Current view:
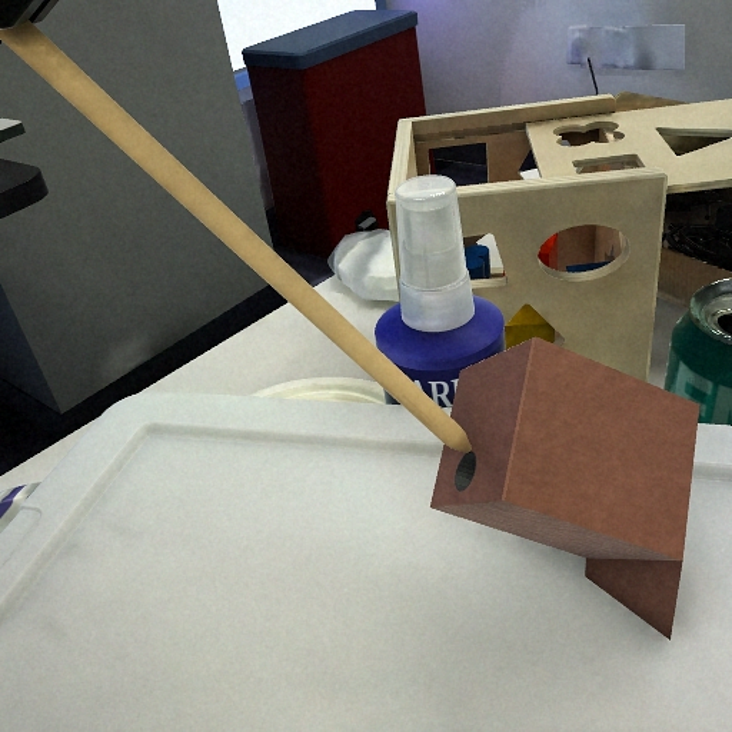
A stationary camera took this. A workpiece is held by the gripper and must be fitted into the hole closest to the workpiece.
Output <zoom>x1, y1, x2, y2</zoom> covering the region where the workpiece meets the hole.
<zoom>380, 380, 530, 530</zoom>
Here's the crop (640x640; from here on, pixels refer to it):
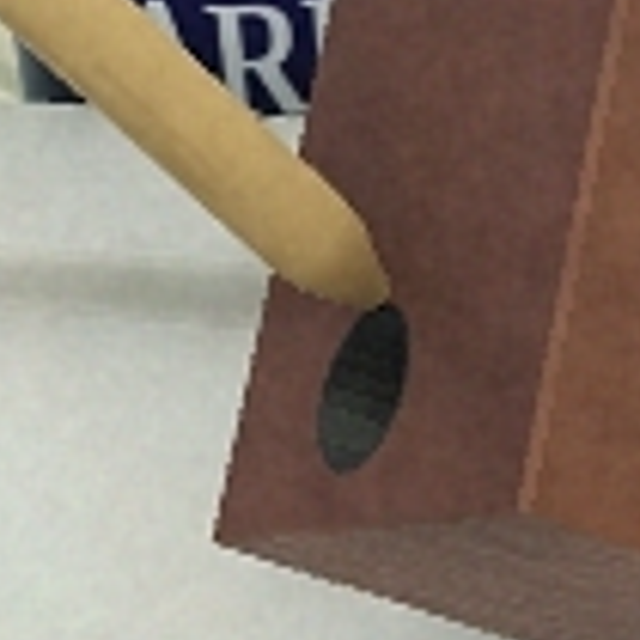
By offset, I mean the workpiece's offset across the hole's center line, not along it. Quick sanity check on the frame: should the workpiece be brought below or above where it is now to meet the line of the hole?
Below
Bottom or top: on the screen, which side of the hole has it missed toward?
top
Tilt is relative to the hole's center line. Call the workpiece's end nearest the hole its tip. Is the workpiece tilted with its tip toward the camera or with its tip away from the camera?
It's tilted 6.9° with its tip away from the camera.
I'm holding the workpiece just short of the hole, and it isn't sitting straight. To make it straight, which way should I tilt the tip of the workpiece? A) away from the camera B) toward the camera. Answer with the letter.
B
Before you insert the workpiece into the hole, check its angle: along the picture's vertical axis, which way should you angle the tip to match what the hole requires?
Up
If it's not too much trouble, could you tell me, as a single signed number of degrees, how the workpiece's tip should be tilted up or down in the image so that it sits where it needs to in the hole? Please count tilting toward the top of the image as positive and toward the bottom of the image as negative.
+20.4°
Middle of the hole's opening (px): (363,387)
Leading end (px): (376,297)
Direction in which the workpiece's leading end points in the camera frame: [0.69, 0.64, 0.34]
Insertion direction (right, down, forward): [0.90, 0.34, 0.28]
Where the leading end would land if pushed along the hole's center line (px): (396,304)
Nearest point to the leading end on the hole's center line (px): (342,379)
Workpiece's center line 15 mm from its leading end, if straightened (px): (140,214)
